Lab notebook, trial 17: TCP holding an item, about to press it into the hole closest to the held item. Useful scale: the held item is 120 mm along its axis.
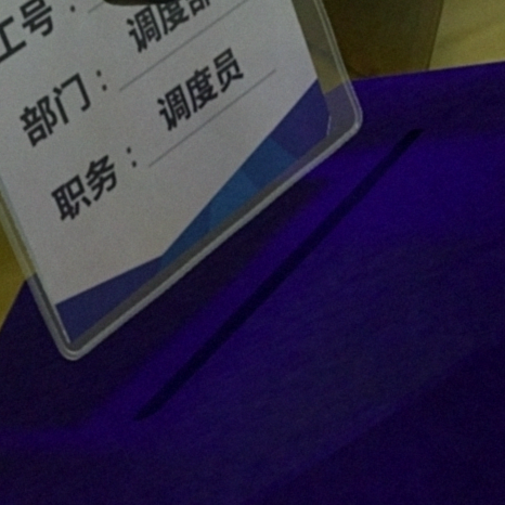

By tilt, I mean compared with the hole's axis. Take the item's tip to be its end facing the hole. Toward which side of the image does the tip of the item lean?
Left
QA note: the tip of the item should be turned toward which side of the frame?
Right
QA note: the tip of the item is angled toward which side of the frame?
Left
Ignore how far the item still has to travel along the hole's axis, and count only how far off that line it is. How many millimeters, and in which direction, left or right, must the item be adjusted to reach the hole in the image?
6.9 mm, right
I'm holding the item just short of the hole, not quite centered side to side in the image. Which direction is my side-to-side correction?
Rightward.
